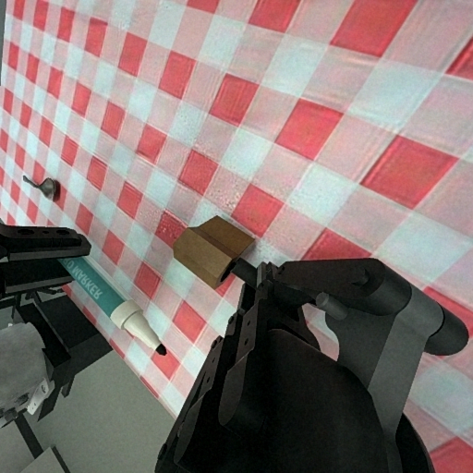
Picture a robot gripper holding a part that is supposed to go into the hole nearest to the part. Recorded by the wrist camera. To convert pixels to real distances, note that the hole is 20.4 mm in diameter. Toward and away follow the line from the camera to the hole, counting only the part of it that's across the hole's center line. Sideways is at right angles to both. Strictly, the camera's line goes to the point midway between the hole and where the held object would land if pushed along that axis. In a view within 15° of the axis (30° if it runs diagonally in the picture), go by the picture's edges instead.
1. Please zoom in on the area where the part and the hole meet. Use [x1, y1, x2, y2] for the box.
[170, 210, 270, 310]
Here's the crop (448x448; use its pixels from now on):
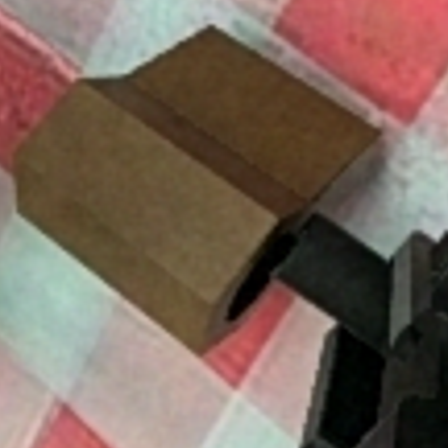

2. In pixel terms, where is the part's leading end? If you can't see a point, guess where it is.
(294, 242)

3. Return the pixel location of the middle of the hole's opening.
(260, 277)

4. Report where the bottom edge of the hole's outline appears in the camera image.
(228, 322)

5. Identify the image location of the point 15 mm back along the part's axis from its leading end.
(361, 290)

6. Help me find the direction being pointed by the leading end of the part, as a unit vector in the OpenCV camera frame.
[-0.82, -0.58, 0.01]

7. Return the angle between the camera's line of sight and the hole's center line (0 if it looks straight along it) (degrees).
78 deg

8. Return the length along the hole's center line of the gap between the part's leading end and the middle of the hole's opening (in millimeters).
2.5 mm

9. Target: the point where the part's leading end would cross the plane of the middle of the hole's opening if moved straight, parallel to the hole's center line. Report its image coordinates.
(283, 235)

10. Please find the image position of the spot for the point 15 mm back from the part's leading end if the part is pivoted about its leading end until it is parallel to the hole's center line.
(362, 290)

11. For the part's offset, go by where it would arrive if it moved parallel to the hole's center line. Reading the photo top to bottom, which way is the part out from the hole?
Toward the top

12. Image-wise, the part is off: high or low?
High

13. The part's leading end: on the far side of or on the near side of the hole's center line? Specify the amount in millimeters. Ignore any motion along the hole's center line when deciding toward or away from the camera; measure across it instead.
Hard to tell from this view: probably between 8.0 mm to the near side and 8.0 mm to the far side. I'd look again from closer, or from another side.

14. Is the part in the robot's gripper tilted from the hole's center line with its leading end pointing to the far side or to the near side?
Near side

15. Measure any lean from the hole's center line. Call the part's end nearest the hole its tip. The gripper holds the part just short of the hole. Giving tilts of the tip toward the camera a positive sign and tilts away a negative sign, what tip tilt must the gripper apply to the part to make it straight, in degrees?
-16°
